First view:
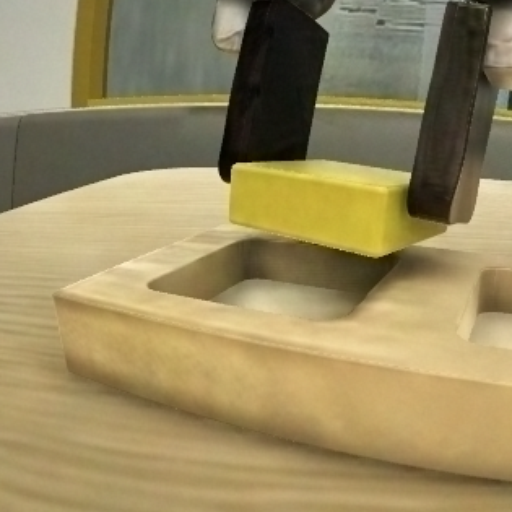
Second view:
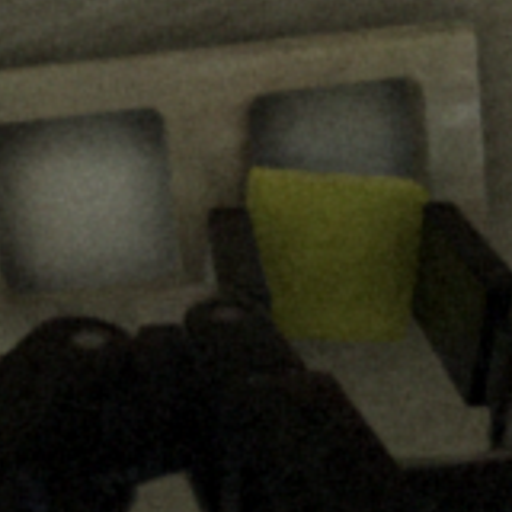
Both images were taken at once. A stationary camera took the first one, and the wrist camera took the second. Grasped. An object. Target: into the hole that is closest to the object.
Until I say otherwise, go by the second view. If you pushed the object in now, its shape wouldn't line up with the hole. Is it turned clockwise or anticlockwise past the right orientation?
It's turned clockwise past it.
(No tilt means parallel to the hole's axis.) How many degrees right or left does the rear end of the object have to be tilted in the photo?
3° right.
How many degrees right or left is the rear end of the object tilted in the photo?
3° left.
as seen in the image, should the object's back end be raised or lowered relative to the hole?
it should be raised.
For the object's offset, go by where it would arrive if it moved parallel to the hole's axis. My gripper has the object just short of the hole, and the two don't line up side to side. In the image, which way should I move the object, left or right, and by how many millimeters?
Right, 5.4 mm
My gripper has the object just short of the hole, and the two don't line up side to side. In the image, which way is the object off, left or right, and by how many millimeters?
Left, 5.4 mm
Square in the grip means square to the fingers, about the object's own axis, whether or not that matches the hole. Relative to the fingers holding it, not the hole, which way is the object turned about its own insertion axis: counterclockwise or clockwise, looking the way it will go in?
Clockwise
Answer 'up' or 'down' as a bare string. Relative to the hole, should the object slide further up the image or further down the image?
up
